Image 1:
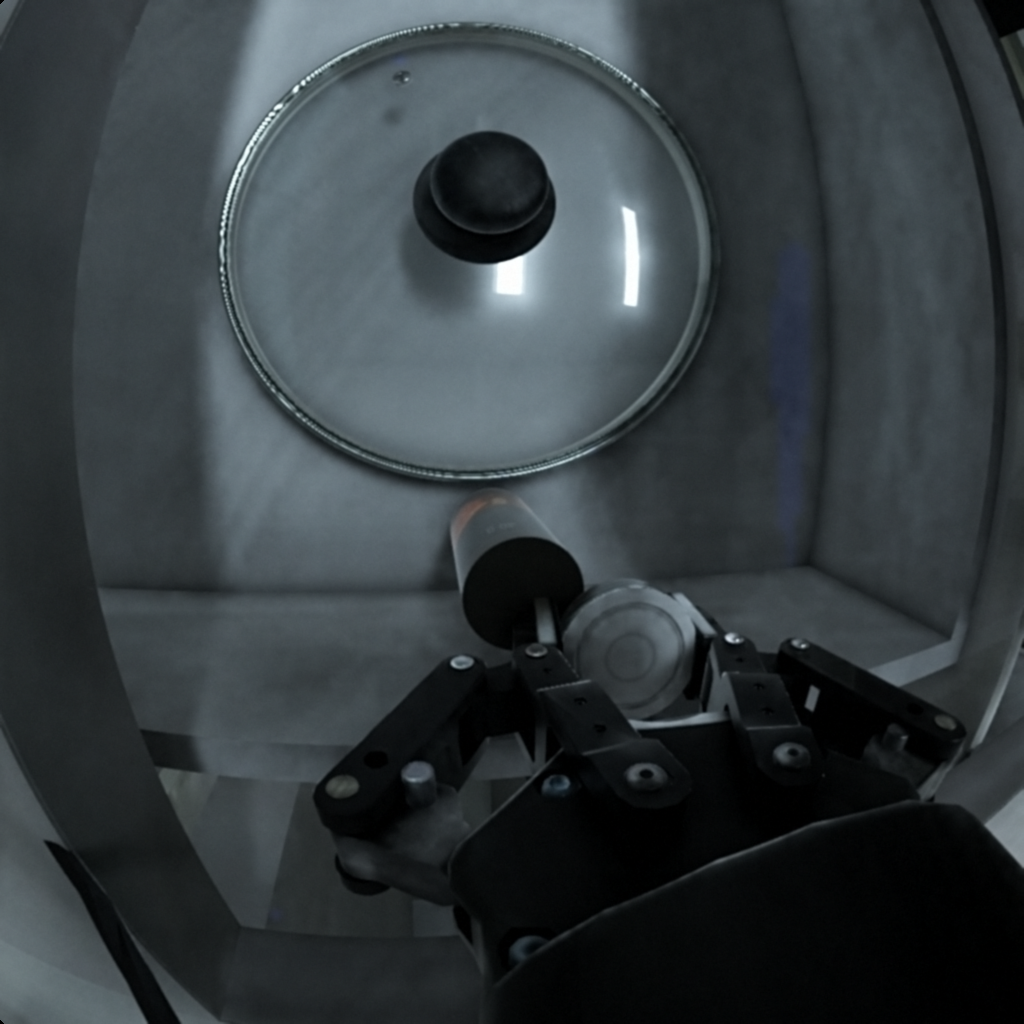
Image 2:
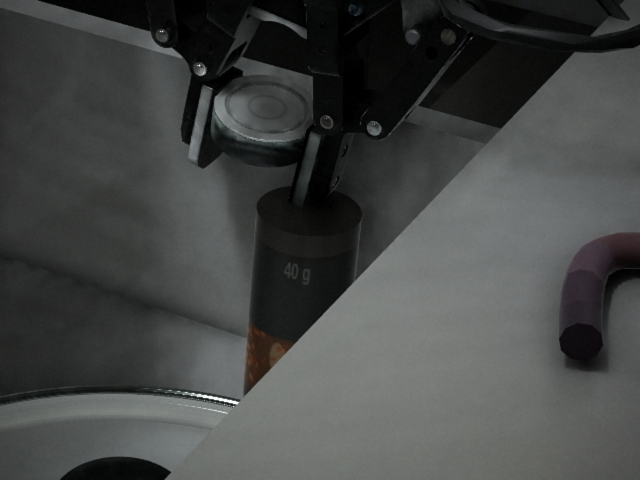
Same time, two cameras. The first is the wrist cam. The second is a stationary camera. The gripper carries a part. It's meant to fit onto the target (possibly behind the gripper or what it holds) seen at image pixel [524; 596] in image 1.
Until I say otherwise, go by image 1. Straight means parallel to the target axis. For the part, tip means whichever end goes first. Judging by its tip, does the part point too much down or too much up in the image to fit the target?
down
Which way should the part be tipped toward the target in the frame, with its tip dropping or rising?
rising
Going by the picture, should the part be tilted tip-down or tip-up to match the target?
tip-up
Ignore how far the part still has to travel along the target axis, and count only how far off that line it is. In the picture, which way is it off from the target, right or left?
right
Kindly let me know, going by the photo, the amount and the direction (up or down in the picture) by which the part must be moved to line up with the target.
Up, 8.8 mm
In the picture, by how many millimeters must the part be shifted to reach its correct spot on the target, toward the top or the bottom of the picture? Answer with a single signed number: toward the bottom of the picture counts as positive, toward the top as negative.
-8.8 mm
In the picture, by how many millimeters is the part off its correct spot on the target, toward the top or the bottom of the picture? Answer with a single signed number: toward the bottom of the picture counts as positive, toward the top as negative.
+8.8 mm
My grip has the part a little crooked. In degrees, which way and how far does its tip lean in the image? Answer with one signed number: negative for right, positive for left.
-7.9°
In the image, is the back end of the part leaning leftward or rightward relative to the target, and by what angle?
Leftward, 7.9°
